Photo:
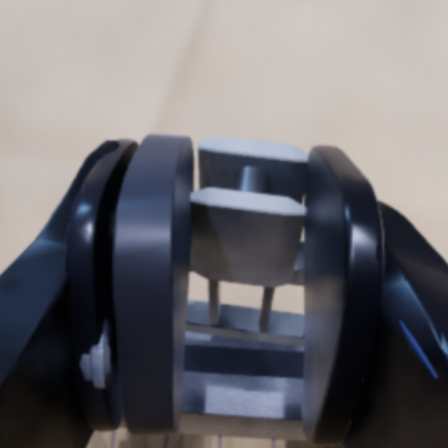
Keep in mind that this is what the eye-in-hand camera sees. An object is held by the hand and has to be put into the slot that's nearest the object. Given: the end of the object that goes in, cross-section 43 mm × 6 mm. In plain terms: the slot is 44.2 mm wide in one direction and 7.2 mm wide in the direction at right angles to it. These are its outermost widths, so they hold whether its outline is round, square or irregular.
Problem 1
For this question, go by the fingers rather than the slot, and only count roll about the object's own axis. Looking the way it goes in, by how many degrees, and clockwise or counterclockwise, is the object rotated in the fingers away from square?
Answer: It's rotated 5.0° clockwise away from square.
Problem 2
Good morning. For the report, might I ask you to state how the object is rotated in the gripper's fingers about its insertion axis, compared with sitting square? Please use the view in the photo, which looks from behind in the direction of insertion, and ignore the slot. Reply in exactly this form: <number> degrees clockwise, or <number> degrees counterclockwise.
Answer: 5.0 degrees clockwise
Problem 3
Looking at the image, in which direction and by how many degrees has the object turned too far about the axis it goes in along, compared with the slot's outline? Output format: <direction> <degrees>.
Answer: clockwise 4.0
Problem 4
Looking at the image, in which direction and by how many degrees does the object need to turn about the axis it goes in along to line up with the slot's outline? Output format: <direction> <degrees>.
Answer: counterclockwise 4.0
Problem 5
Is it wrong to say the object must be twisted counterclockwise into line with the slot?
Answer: No
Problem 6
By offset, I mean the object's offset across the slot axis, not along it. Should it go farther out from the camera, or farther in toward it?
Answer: Farther in toward the camera, 2 mm.
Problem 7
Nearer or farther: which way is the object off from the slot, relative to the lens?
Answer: Farther
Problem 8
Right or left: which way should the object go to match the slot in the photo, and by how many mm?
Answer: Right, 2 mm
